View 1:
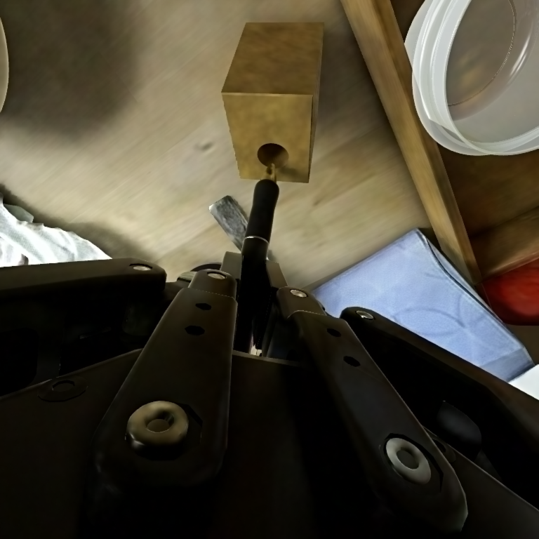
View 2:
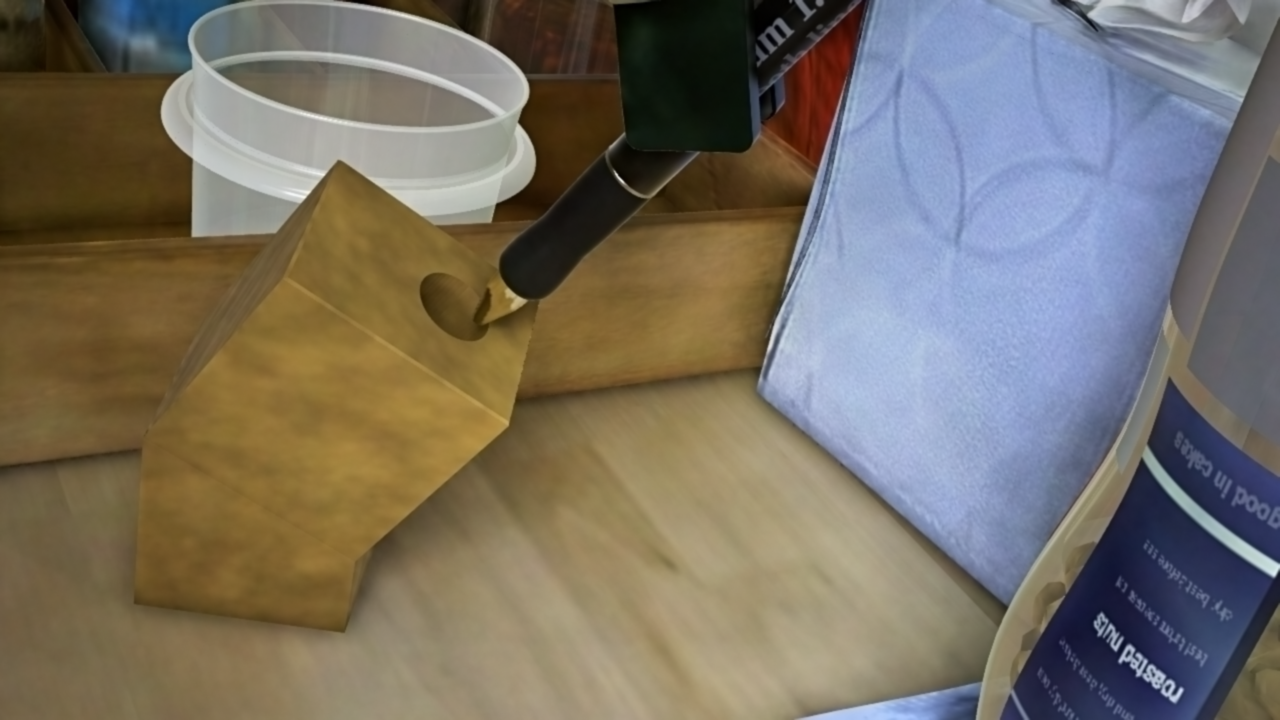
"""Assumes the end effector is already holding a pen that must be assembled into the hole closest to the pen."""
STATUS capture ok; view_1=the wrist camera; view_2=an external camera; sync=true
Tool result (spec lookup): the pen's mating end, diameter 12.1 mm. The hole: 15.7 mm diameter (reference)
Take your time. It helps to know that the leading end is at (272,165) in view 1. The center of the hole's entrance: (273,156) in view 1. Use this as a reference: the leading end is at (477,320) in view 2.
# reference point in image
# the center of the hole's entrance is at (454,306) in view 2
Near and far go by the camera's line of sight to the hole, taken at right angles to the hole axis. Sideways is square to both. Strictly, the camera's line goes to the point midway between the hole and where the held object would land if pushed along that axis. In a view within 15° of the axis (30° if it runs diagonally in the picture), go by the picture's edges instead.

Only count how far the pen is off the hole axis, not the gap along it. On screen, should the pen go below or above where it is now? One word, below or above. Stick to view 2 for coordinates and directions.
above
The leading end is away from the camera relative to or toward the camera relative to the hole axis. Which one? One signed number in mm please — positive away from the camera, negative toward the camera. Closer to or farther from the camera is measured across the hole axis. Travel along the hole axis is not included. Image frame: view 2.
0.8
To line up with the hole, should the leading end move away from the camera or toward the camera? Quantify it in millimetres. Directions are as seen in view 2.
0.8 mm toward
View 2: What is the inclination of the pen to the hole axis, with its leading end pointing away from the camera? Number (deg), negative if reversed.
0
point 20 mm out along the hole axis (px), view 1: (266,187)
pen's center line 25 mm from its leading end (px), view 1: (264,204)
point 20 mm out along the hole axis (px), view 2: (516,245)
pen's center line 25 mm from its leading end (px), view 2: (556,243)
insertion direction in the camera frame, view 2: [-0.63, 0.54, 0.55]
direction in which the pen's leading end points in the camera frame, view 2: [-0.64, 0.54, 0.55]
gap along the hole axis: 0.9 mm
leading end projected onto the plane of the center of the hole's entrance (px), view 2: (474,322)
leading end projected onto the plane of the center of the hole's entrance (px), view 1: (272,163)
